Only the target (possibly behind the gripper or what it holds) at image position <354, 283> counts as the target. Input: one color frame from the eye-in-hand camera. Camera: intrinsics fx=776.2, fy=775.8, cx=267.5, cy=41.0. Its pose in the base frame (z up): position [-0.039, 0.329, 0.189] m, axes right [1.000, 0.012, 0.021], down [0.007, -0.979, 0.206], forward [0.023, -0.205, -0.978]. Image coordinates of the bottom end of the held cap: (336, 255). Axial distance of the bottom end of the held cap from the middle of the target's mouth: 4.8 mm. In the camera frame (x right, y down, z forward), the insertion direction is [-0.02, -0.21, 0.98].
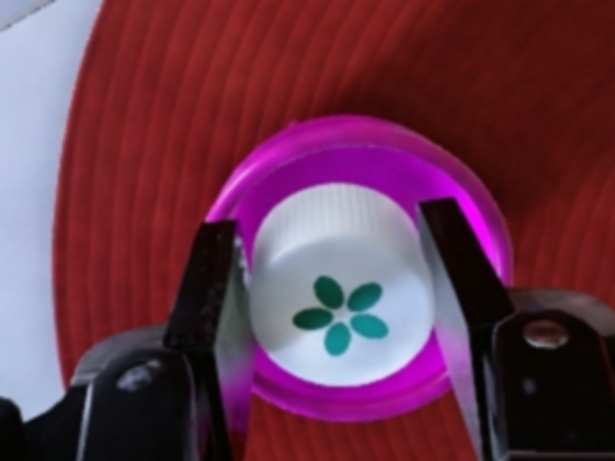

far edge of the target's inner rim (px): (384, 408)
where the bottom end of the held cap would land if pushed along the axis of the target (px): (333, 242)
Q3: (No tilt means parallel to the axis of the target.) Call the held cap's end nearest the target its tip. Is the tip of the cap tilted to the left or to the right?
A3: The tip is tilted to the right.
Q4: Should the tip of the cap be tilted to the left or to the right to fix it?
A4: The tip should be tilted to the left.
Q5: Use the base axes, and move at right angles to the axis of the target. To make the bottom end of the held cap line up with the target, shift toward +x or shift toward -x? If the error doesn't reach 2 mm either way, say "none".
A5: +x
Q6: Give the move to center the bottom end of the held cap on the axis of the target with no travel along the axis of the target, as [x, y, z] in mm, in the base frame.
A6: [4.1, -8.2, 0.0]
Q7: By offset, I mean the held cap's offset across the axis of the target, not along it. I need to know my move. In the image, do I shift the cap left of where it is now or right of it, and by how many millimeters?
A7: Right of it, 2.0 mm
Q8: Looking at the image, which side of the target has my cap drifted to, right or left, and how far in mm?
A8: Left, 2.0 mm
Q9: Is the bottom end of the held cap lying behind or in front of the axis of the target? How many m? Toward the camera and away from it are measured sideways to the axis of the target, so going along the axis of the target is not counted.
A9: in front, 0.0090 m
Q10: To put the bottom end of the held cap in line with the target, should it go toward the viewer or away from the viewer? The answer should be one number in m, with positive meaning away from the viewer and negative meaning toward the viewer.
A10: 0.0090
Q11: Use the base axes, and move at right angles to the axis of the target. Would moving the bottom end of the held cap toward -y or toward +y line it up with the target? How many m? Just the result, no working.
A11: -y, 0.0082 m
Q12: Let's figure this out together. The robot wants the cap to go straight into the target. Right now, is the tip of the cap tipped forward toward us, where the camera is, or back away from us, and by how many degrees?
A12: Forward toward us, 6 degrees.
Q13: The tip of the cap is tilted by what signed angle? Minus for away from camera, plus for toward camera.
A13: +6°
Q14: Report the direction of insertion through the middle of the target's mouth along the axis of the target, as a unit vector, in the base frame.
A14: [0.00, 0.00, -1.00]
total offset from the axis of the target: 0.0092 m
